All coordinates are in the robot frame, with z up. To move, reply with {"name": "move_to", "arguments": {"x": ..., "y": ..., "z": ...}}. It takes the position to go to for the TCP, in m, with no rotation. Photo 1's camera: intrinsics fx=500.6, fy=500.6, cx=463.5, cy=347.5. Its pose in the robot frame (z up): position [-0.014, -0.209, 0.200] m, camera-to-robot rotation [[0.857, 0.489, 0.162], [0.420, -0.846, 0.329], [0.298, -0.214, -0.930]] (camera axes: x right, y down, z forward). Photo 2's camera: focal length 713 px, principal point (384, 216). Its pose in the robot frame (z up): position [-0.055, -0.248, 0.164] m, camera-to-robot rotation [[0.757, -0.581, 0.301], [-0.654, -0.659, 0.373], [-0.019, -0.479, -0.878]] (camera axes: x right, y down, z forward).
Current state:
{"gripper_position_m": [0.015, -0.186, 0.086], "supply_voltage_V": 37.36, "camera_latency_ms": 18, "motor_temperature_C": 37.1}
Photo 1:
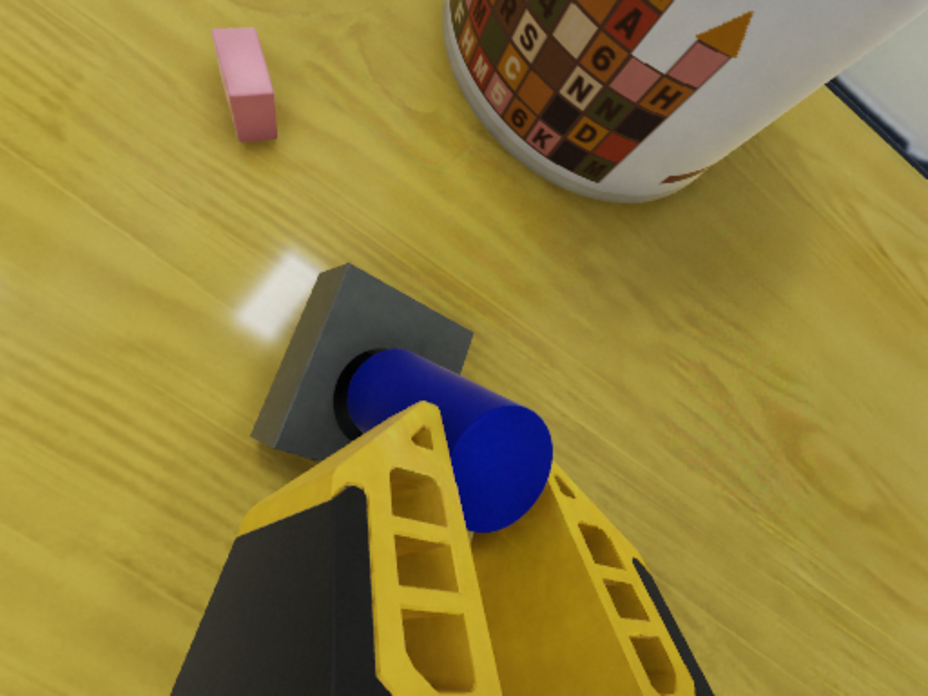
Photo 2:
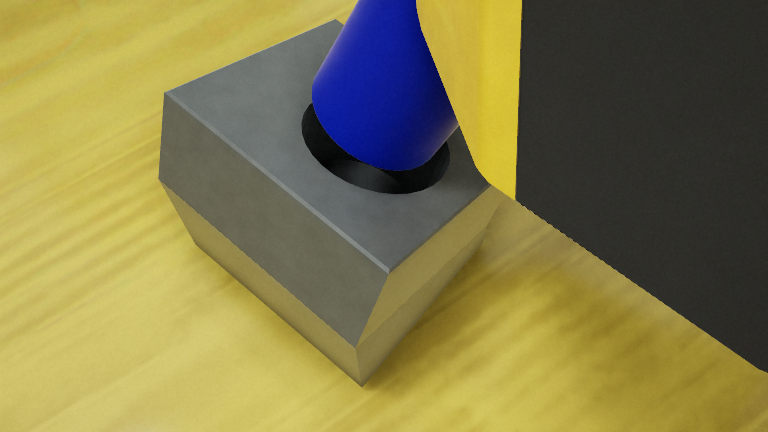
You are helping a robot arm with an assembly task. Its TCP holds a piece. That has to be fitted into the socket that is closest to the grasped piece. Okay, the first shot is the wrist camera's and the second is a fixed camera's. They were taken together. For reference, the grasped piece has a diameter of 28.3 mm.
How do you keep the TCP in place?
{"name": "move_to", "arguments": {"x": 0.015, "y": -0.186, "z": 0.086}}
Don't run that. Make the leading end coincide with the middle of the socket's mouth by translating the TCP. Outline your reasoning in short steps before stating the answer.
Now at [0.015, -0.186, 0.086]
Move by [-0.002, -0.002, -0.005]
x: 0.015 - 0.002 = 0.013
y: -0.186 - 0.002 = -0.188
z: 0.086 - 0.005 = 0.081
So: {"name": "move_to", "arguments": {"x": 0.013, "y": -0.188, "z": 0.081}}
